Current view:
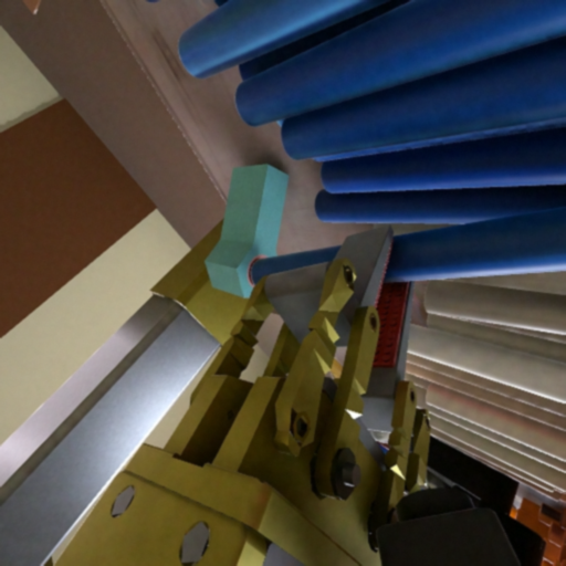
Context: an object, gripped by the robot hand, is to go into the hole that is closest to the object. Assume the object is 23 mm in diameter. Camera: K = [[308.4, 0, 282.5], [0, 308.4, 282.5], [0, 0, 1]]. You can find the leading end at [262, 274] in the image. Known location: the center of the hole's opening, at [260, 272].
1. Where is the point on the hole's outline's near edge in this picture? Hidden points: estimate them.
[249, 269]
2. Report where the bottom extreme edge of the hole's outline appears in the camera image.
[257, 287]
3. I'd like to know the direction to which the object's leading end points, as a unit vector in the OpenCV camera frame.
[-0.72, 0.06, 0.69]
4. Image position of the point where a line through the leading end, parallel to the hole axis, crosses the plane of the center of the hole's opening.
[253, 272]
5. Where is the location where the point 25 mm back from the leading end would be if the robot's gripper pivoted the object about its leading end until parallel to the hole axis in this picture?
[287, 280]
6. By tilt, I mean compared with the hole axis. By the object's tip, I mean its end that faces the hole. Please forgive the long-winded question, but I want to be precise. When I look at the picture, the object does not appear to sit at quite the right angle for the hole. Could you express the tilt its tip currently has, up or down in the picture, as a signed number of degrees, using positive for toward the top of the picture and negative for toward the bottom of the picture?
-13°
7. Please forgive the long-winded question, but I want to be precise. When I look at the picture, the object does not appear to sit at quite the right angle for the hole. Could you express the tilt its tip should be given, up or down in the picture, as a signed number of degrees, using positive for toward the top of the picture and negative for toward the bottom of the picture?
+13°
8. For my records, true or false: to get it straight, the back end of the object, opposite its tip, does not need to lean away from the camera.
False
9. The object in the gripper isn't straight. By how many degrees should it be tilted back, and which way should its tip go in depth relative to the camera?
3°, tip toward the camera
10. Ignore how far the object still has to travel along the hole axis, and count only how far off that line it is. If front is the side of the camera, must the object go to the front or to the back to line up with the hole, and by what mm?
To the back, 7.3 mm.
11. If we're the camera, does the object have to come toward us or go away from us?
away from us
